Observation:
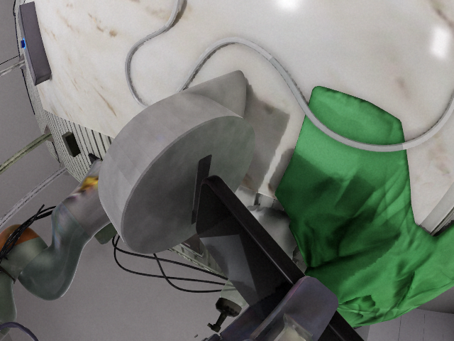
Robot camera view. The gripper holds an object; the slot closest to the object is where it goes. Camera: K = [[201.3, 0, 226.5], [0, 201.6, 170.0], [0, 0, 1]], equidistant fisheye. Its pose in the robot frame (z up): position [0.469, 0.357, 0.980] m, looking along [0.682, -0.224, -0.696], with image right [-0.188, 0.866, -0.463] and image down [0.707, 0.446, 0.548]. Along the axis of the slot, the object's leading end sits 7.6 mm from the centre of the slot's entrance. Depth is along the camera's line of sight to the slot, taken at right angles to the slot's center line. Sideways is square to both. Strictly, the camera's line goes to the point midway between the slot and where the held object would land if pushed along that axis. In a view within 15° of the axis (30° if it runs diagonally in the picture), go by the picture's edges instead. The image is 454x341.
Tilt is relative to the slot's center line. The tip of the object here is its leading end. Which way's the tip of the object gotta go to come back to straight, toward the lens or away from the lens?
Toward
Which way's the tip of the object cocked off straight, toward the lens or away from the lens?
Away
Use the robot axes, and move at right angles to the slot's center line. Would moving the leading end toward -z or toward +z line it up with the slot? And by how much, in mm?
-z, 4 mm
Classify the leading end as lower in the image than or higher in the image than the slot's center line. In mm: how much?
Lower, 4 mm
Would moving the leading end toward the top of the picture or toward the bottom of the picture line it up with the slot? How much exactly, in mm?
Up, 4 mm
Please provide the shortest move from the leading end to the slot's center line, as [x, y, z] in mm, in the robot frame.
[0.2, 1.2, -4.4]
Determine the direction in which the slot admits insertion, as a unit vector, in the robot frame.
[0.00, -0.96, -0.26]
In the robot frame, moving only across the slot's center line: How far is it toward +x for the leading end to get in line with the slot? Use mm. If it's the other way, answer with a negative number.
0
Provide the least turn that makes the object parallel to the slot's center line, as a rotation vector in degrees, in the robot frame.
[-10, 0, 1]
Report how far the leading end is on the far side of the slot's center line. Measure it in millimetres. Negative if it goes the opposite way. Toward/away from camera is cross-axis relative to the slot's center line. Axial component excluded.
-2
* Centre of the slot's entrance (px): (199, 195)
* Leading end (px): (201, 205)
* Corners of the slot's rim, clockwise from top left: (197, 160), (212, 153), (201, 218), (191, 225)
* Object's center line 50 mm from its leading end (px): (244, 262)
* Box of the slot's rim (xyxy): [191, 153, 212, 225]
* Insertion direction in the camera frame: [-0.71, -0.58, 0.40]
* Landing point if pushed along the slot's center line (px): (194, 198)
